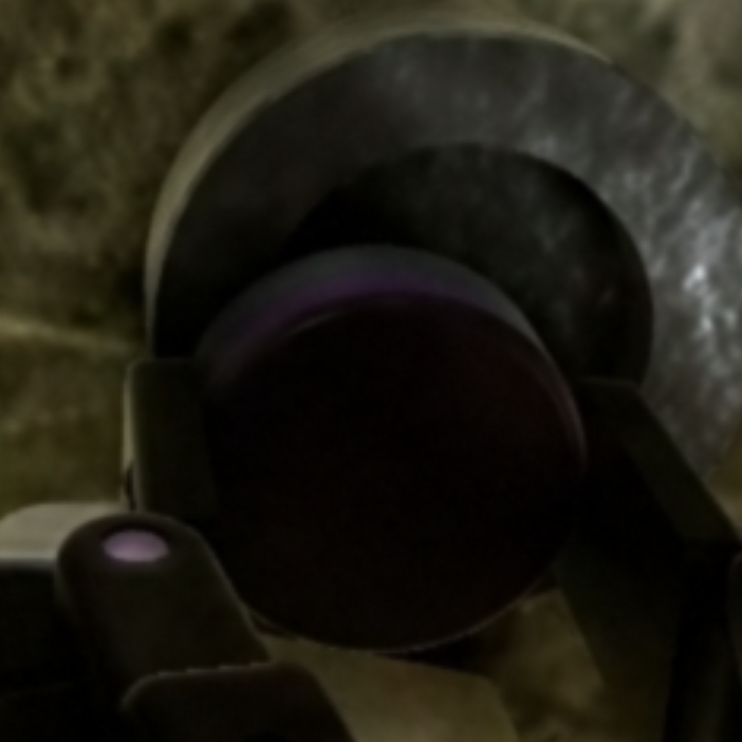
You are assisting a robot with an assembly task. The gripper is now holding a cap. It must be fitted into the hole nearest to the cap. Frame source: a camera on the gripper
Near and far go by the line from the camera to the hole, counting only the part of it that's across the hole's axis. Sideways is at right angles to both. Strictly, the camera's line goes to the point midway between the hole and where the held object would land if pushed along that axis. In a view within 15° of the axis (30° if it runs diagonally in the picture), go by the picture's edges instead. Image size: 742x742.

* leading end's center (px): [364, 418]
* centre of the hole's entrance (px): [455, 334]
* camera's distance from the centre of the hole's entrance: 17.7 cm
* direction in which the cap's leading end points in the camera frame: [-0.02, -0.27, 0.96]
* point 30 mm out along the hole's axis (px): [525, 459]
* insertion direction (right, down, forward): [0.01, -0.21, 0.98]
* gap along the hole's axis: 1.4 mm
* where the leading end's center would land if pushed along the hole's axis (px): [362, 413]
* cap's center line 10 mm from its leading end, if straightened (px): [378, 460]
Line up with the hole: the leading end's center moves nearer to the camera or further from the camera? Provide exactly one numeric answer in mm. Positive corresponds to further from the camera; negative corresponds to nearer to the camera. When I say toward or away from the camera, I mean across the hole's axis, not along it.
-4.1
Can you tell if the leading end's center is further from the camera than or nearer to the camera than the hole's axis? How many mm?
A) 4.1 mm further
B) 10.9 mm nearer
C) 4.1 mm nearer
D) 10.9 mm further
A
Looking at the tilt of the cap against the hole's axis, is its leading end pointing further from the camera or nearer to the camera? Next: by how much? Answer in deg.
3.8° nearer
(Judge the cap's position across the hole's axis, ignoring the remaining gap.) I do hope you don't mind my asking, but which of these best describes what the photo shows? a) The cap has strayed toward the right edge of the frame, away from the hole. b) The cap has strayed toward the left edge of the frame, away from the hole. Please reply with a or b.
b
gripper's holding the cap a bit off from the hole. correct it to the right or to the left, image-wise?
to the right
